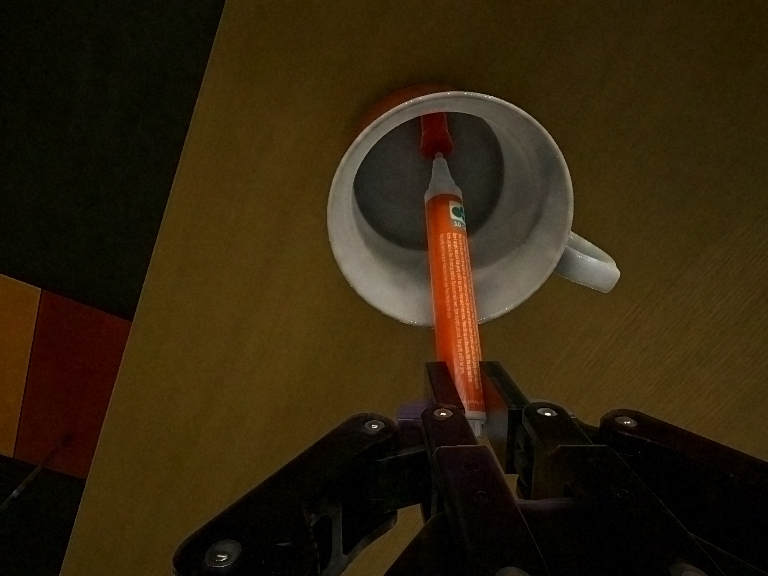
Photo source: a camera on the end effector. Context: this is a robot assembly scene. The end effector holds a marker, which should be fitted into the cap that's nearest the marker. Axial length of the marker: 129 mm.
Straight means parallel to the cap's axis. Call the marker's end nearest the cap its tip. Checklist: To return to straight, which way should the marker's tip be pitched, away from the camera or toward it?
The tip should be pitched 4° toward the camera.
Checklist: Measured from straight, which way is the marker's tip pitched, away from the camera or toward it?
The tip is pitched 4° away from the camera.
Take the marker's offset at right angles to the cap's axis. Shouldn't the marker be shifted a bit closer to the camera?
No
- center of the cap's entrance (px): (436, 149)
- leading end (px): (438, 153)
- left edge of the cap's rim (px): (423, 151)
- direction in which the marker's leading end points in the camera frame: [-0.02, -0.89, 0.46]
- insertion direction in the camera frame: [-0.04, -0.91, 0.41]
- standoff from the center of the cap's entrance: 4 mm
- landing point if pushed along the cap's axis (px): (437, 146)
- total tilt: 4°
